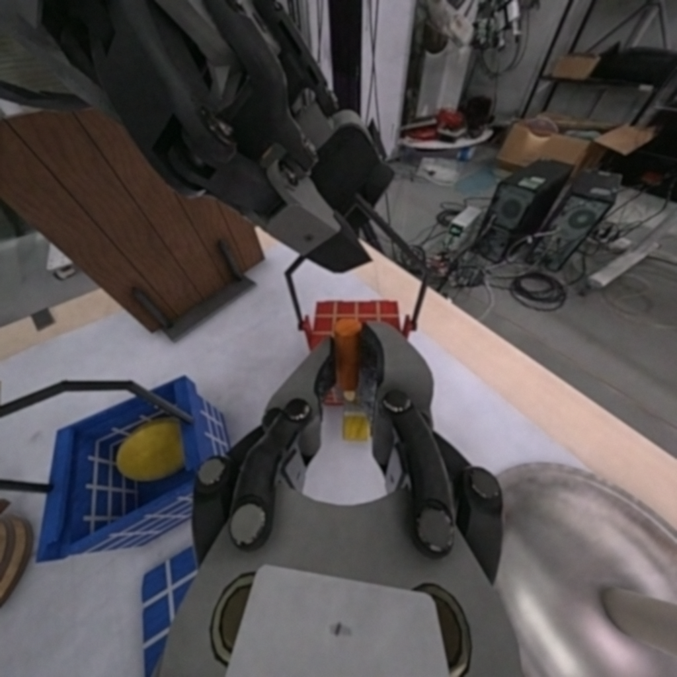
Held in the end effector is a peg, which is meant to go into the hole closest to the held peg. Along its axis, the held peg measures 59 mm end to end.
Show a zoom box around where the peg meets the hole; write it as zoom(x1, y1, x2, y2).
zoom(300, 350, 400, 450)
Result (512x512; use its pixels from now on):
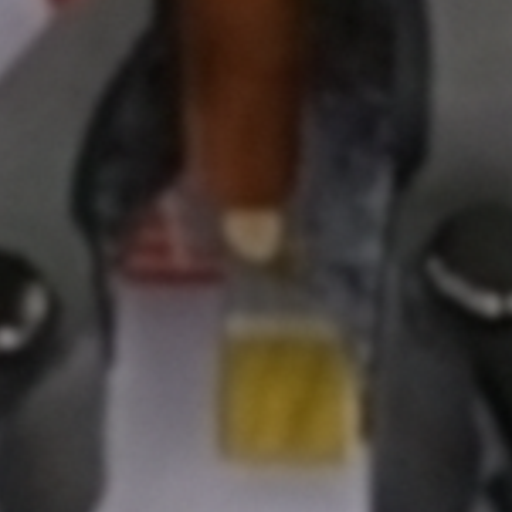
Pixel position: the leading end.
(252, 245)
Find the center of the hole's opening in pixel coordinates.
(286, 256)
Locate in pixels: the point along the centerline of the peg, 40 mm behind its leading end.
(246, 20)
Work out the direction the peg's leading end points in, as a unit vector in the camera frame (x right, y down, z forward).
[0.05, 0.74, 0.67]
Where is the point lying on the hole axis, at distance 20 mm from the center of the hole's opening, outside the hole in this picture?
(286, 195)
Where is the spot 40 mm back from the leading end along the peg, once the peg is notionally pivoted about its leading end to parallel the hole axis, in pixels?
(243, 85)
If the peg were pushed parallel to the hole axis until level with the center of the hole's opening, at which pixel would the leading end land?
(255, 302)
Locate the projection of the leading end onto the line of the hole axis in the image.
(286, 196)
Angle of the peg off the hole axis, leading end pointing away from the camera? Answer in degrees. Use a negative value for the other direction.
-11
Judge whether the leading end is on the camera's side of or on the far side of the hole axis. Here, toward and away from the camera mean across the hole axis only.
Camera's side
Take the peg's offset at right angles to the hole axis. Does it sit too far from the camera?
No.
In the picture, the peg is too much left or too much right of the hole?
Too much left
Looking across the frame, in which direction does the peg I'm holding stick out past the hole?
To the left.
